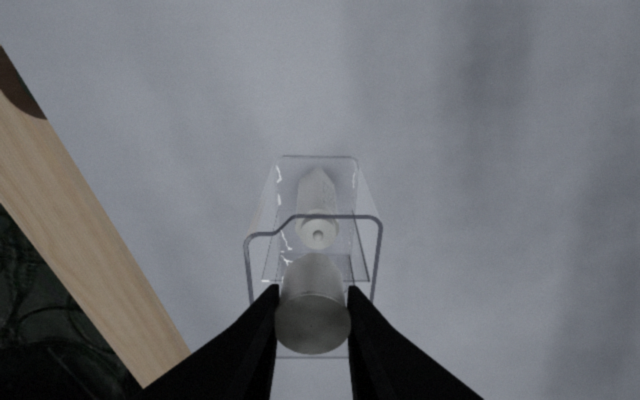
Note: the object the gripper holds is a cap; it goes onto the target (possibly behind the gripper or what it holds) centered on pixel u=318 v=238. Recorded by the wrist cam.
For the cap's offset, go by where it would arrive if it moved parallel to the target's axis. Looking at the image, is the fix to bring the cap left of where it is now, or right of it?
The fix is to bring it right.

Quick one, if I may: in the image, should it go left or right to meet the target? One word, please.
right

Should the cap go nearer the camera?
No

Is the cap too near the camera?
Yes

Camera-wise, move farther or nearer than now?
Farther

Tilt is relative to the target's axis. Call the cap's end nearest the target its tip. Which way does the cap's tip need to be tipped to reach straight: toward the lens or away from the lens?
Toward the lens, by 4°.

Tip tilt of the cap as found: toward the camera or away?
As found, the tip is tilted 4° away from the camera.
